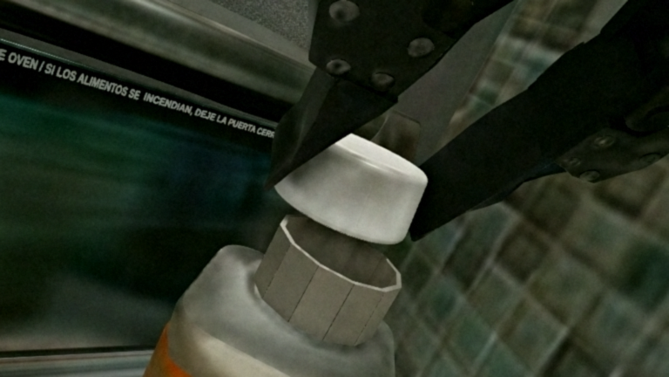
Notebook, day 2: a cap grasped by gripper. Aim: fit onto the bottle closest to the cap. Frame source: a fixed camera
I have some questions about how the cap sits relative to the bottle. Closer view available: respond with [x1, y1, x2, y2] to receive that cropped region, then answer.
[220, 110, 460, 350]
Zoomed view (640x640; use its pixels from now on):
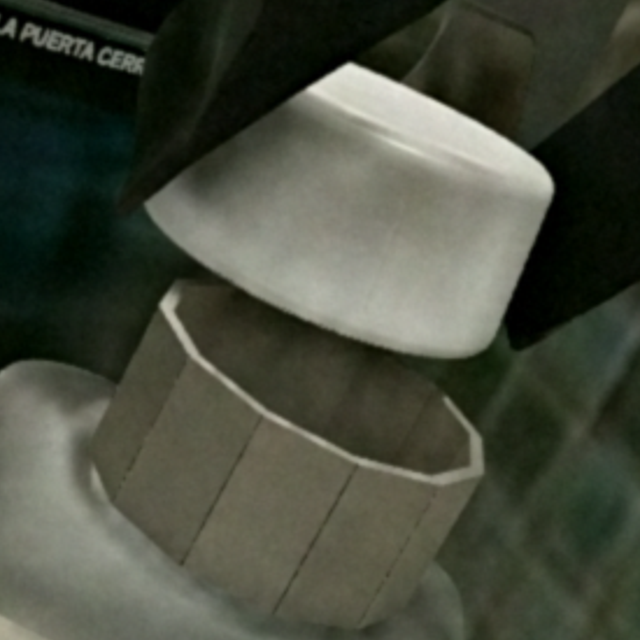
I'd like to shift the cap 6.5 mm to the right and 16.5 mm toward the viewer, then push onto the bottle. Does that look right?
Not yet. Tilt the cap's top 4° to the right, pivoting on its bottom. Then make that move, and slide it straight on.
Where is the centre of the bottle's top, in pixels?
[326, 374]
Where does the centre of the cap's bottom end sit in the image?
[313, 269]
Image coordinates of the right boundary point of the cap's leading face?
[488, 349]
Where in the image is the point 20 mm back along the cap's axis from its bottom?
[386, 106]
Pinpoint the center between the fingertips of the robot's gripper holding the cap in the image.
[310, 217]
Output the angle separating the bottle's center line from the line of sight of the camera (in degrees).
71°
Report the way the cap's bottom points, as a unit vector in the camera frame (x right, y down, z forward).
[-0.39, 0.89, 0.22]
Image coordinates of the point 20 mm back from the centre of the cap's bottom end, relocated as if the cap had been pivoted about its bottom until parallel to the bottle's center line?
[398, 112]
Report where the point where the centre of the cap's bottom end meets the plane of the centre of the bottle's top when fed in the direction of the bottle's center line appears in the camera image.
[296, 302]
